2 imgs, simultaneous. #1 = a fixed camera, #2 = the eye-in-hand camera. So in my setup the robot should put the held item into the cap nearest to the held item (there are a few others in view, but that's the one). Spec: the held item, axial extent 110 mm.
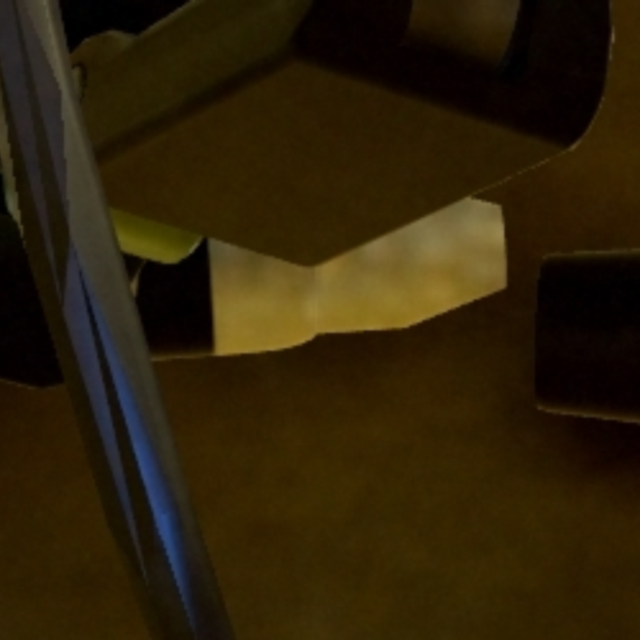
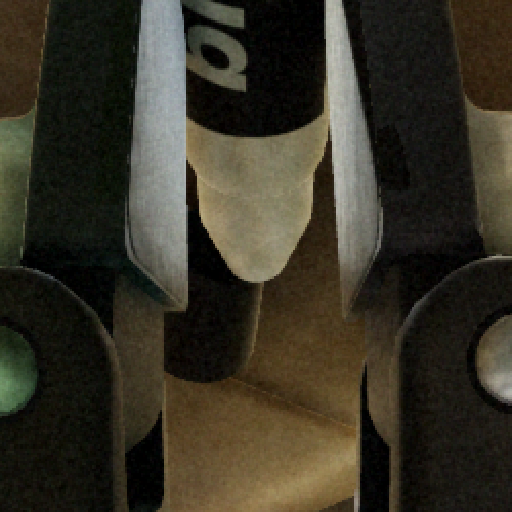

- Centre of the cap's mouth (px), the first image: [543, 332]
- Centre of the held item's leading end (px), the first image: [502, 246]
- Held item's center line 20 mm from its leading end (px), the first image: [296, 260]
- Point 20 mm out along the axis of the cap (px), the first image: [338, 324]
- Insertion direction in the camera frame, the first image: [1.00, 0.04, -0.05]
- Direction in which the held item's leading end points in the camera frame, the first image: [0.99, -0.07, 0.09]
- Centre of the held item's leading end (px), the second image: [256, 259]
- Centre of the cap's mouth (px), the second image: [216, 243]
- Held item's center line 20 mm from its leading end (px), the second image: [254, 147]
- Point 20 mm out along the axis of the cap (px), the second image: [236, 136]
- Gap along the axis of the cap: 4.3 mm
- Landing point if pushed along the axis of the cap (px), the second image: [251, 279]
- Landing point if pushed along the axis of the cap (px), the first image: [546, 248]

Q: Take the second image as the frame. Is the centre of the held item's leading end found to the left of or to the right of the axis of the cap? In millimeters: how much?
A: Right, 6.0 mm

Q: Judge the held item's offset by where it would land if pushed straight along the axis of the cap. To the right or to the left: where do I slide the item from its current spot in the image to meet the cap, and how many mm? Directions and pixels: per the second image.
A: To the left, 6.0 mm

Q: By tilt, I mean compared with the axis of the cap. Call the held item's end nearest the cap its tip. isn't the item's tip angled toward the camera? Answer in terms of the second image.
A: no

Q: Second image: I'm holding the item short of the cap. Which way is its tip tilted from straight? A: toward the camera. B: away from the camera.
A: B

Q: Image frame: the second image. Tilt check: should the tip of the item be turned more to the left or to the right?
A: left

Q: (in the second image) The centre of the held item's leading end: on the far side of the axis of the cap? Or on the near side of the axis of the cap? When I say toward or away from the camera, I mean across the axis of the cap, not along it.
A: Near side

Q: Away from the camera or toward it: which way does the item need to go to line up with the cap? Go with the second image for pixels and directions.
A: away
